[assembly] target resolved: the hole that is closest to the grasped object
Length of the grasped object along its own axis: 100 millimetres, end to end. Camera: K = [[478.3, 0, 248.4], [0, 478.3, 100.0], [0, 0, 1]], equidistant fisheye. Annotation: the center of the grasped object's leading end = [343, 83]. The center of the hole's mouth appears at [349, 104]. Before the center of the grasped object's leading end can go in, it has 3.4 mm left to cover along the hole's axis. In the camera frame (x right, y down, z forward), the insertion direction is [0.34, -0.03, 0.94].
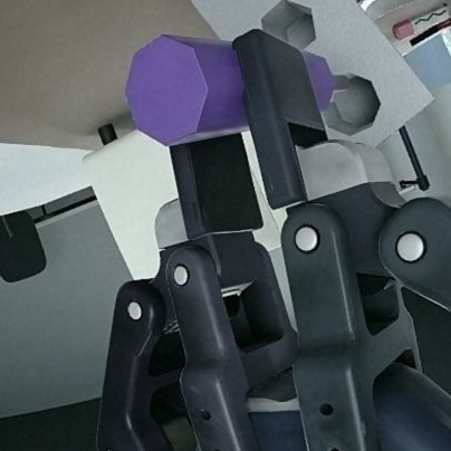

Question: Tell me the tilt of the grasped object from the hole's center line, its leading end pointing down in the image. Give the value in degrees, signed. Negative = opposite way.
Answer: -1.0
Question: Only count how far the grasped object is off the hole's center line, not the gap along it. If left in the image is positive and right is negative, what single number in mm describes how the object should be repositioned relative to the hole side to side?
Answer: -1.9 mm
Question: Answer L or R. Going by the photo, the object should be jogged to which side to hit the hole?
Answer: R
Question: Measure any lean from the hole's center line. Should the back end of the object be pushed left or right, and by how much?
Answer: Right, 11.5°
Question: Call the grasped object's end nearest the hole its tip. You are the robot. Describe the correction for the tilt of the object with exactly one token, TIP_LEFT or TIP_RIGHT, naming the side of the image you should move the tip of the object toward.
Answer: TIP_LEFT
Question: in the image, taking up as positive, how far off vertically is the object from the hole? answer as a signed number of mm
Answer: +8.0 mm
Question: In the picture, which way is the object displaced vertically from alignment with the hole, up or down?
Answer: Up
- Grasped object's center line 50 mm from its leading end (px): [282, 85]
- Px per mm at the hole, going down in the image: 2.6
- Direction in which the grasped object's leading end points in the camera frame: [0.52, -0.05, 0.85]
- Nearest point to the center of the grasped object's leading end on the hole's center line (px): [348, 104]
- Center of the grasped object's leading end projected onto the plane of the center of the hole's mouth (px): [344, 83]
